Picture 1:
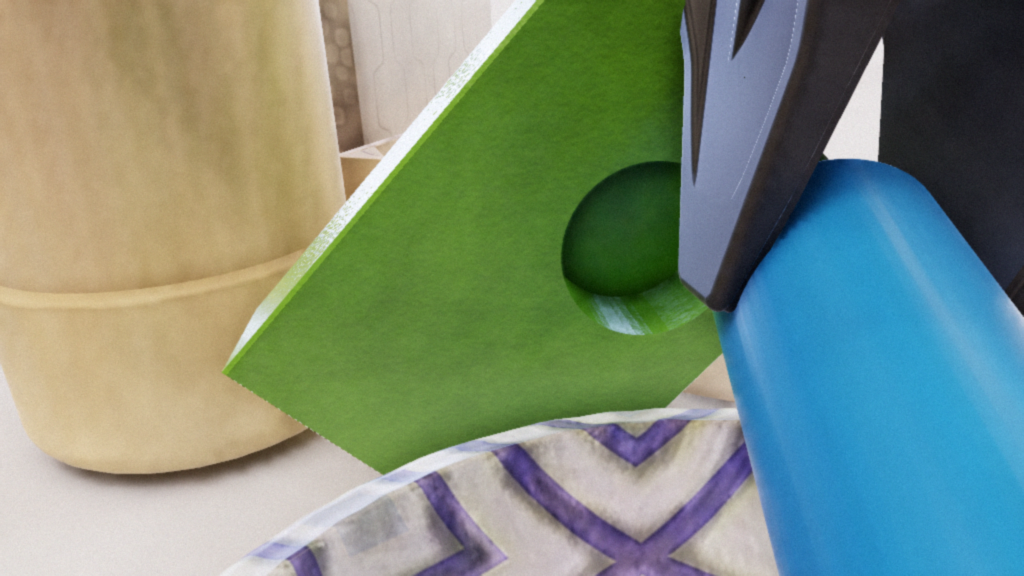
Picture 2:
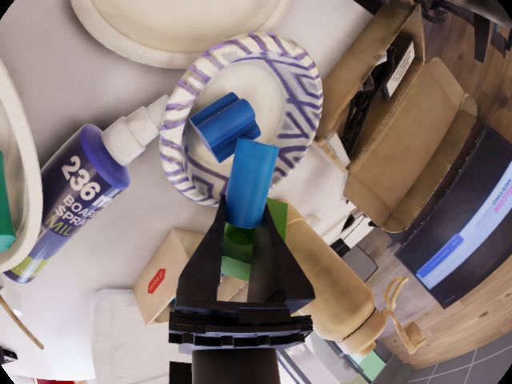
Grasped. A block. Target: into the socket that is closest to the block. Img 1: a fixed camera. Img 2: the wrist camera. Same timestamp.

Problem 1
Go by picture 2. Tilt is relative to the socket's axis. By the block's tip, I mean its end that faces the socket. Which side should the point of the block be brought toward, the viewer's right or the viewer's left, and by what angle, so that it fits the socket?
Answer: The viewer's left, 5°

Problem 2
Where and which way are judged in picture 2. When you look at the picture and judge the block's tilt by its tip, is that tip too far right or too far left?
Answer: The tip is too far right.

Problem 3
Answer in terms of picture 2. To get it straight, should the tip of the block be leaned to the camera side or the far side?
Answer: Lean it 20° to the far side.

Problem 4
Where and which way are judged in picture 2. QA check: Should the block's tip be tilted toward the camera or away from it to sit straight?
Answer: The tip should be tilted 20° away from the camera.

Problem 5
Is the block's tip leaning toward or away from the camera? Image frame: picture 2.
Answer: It's leaning toward the camera.

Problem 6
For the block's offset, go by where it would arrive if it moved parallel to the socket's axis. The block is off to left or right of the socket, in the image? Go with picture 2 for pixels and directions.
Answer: Left

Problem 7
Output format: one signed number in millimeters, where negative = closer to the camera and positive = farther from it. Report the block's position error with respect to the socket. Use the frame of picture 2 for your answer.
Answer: -15

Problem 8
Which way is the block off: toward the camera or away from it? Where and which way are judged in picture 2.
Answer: Toward the camera, 15 mm.
